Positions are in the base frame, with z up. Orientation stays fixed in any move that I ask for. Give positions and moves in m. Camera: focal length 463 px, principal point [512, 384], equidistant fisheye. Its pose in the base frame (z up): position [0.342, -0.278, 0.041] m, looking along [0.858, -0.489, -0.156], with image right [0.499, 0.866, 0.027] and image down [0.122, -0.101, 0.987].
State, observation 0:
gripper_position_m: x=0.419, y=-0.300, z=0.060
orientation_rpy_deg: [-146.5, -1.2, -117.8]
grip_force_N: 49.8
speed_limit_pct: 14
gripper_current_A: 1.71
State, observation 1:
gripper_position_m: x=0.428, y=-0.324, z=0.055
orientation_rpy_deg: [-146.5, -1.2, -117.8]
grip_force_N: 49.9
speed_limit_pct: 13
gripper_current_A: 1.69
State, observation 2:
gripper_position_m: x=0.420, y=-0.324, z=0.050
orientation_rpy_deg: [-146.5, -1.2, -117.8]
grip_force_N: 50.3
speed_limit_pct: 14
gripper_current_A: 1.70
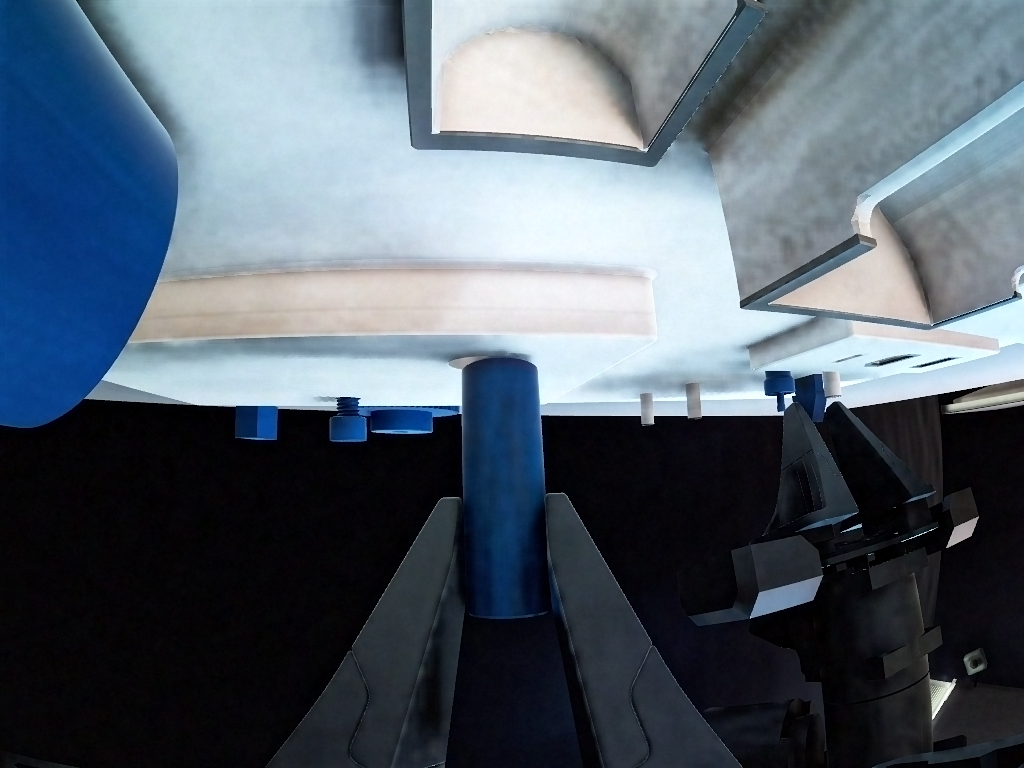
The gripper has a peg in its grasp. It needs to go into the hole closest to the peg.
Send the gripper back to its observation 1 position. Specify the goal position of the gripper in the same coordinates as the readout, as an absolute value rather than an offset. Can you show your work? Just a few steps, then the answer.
Now at x=0.420, y=-0.324, z=0.050
Move by x=0.008, y=0.000, z=0.005
x: 0.420 + 0.008 = 0.428
y: -0.324 + 0.000 = -0.324
z: 0.050 + 0.005 = 0.055
=> x=0.428, y=-0.324, z=0.055
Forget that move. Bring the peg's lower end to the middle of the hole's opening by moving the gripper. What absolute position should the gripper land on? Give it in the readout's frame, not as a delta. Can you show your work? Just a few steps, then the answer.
Now at x=0.420, y=-0.324, z=0.050
Move by x=0.003, y=-0.005, z=-0.002
x: 0.420 + 0.003 = 0.423
y: -0.324 - 0.005 = -0.329
z: 0.050 - 0.002 = 0.048
=> x=0.423, y=-0.329, z=0.048
